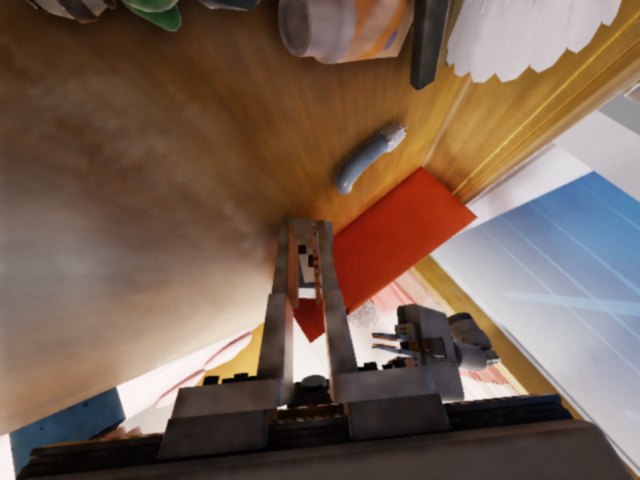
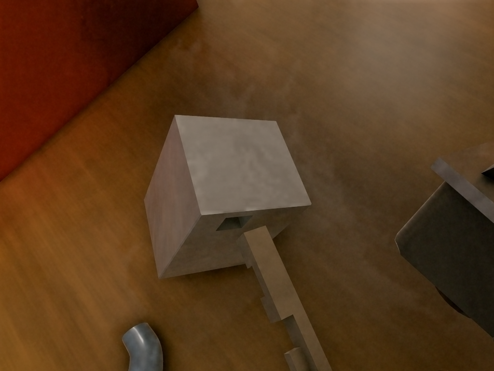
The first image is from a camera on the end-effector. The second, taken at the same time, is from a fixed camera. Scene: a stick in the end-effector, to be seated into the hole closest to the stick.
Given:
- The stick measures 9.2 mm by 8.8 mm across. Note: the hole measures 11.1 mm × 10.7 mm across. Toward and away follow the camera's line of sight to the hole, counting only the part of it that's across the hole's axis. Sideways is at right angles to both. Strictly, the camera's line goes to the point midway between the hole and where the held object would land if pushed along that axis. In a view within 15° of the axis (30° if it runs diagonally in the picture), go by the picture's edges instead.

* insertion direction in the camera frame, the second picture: [-0.29, -0.85, 0.44]
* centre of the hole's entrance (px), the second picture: (234, 223)
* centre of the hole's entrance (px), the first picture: (314, 277)
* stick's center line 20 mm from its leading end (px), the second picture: (273, 285)
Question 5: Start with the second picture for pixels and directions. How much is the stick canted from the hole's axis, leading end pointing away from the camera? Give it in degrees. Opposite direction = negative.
-7
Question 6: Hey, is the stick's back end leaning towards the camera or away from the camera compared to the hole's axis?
away
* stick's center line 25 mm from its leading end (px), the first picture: (308, 264)
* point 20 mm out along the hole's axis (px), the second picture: (250, 275)
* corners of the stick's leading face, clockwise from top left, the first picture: (303, 272), (315, 271), (316, 281), (304, 282)
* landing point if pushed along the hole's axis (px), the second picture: (246, 220)
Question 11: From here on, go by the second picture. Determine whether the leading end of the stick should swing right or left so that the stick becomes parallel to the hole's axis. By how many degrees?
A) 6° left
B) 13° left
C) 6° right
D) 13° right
C
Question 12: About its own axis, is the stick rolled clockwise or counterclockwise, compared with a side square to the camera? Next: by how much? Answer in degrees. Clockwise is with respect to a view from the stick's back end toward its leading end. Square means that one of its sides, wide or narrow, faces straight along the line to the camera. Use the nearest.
27° clockwise
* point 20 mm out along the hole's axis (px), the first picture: (318, 269)
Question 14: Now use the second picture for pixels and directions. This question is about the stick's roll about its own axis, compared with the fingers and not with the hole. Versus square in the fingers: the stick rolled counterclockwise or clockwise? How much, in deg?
1° counterclockwise
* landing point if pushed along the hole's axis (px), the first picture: (309, 278)
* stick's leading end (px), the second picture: (250, 233)
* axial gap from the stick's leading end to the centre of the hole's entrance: 5.2 mm
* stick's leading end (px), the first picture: (310, 276)
